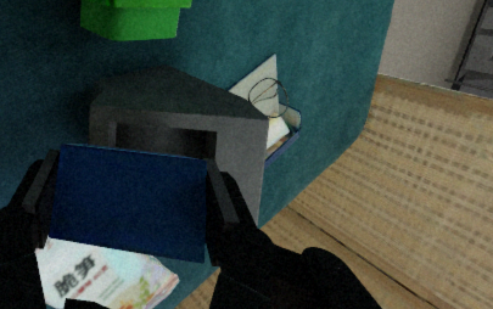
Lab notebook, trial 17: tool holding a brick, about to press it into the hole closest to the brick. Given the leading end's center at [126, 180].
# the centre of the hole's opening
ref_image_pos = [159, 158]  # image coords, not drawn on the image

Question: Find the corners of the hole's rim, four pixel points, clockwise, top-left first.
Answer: [108, 121], [217, 131], [211, 196], [106, 182]

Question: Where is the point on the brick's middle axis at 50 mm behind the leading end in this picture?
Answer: [126, 193]

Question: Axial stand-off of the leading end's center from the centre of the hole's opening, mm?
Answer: 14.0 mm

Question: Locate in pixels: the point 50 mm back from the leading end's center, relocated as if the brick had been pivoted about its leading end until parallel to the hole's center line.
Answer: [114, 235]

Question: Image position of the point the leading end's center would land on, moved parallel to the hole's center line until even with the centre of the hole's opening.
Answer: [129, 169]

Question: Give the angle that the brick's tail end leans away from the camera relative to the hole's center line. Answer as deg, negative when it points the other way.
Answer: -23

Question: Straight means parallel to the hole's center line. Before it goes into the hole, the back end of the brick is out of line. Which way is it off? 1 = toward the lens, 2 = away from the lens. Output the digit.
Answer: 1

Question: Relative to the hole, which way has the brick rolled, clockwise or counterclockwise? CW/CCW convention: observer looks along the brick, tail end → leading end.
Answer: Clockwise

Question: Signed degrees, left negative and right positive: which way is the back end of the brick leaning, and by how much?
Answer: +3°

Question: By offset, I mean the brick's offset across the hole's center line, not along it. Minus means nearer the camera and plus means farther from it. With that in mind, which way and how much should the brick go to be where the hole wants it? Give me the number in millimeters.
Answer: -12.1 mm

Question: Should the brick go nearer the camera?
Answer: Yes
